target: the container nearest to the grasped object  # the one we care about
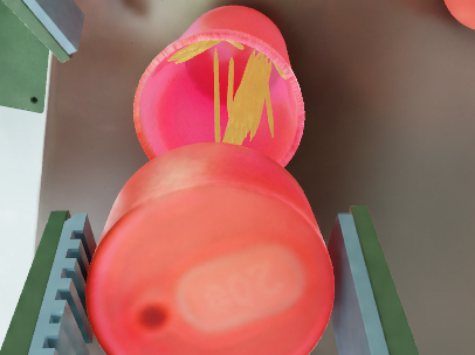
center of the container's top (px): x=218, y=118
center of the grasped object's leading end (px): x=212, y=239
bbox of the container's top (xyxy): [133, 33, 304, 195]
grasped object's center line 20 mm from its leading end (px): x=212, y=291
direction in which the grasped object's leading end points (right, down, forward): [-0.07, -0.23, 0.97]
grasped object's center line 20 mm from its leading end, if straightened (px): x=202, y=296
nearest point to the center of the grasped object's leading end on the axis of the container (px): x=210, y=150
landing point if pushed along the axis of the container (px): x=219, y=195
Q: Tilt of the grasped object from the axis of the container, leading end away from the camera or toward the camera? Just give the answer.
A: away
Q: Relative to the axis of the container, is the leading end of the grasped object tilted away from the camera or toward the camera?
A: away
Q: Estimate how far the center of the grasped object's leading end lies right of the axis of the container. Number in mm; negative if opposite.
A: 4.9
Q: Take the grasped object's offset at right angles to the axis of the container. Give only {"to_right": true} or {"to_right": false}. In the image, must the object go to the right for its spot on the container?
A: {"to_right": false}
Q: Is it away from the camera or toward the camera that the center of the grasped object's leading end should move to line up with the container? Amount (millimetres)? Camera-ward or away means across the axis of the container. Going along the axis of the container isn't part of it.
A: toward, 23.6 mm
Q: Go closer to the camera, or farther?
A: Closer.
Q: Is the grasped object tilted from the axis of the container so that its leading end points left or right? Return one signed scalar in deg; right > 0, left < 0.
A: -5
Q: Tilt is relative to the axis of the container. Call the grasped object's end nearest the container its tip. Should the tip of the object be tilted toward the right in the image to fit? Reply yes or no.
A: yes
